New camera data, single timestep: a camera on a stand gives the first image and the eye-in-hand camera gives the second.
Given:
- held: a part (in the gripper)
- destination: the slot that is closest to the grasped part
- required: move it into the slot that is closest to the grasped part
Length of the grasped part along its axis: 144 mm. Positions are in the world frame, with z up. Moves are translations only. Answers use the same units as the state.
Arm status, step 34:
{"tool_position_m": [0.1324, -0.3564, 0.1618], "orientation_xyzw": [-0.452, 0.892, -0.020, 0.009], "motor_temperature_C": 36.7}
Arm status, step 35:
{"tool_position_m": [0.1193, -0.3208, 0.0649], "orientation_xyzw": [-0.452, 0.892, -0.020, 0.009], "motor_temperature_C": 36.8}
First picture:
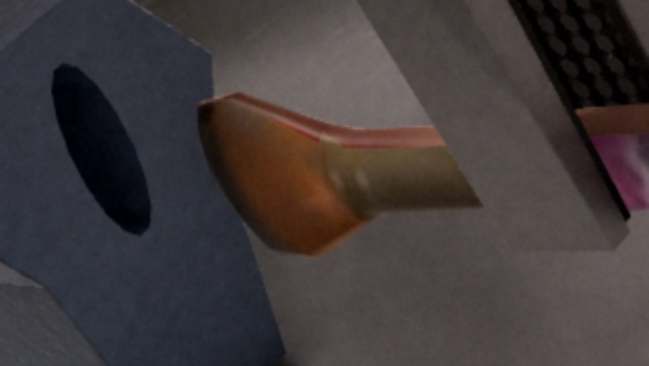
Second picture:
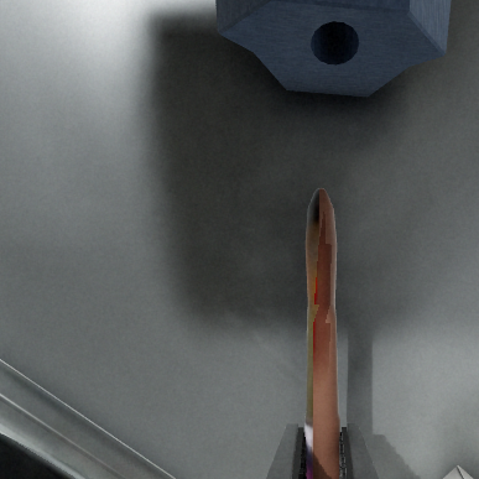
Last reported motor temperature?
36.8 C

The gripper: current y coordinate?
-0.3208

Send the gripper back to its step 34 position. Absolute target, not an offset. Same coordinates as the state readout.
[0.1324, -0.3564, 0.1618]
